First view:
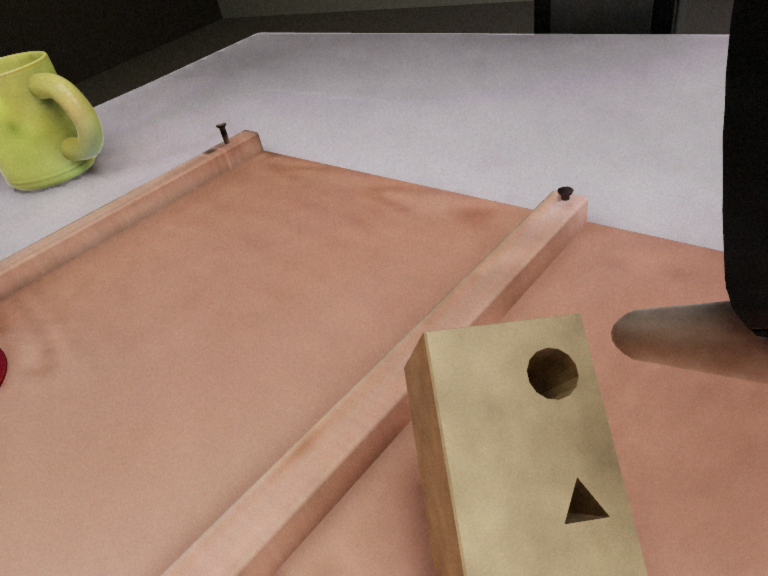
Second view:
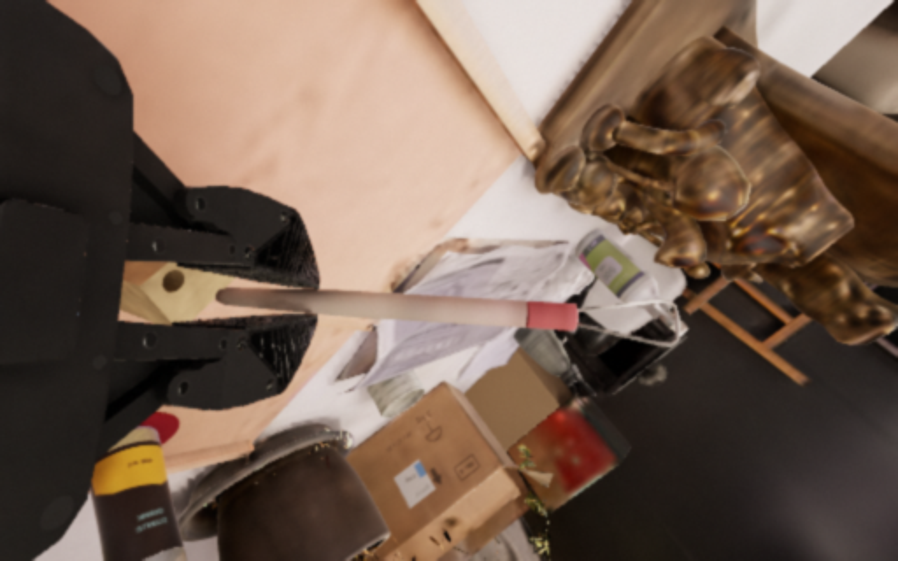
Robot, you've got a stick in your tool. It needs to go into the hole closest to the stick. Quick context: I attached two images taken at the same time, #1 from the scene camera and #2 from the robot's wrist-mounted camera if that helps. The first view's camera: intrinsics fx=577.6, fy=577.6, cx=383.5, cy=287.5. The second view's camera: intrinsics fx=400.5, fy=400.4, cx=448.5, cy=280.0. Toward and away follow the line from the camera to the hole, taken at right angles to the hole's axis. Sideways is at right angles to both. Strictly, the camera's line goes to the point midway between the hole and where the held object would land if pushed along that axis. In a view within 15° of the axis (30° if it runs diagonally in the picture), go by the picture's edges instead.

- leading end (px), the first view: [627, 334]
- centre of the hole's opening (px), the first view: [552, 373]
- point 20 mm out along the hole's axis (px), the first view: [588, 354]
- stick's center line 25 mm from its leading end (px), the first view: [726, 338]
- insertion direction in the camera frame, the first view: [-0.08, 0.33, 0.94]
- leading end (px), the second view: [219, 295]
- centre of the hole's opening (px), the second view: [173, 281]
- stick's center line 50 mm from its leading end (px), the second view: [319, 301]
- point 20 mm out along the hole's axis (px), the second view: [204, 291]
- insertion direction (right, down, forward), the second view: [-0.93, -0.27, 0.25]
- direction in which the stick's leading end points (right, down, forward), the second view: [-1.00, -0.05, 0.07]
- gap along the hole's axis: 31.7 mm
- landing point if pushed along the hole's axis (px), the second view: [169, 278]
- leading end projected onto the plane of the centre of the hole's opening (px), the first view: [562, 369]

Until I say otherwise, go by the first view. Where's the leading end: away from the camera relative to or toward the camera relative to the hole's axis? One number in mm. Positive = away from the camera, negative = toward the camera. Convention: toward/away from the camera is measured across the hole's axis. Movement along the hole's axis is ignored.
2.6

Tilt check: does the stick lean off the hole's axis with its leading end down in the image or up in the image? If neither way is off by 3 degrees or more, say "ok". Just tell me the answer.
up

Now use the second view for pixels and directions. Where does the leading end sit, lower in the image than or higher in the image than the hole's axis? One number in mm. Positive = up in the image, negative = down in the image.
0.6

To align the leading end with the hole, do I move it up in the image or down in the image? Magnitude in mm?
down, 0.6 mm
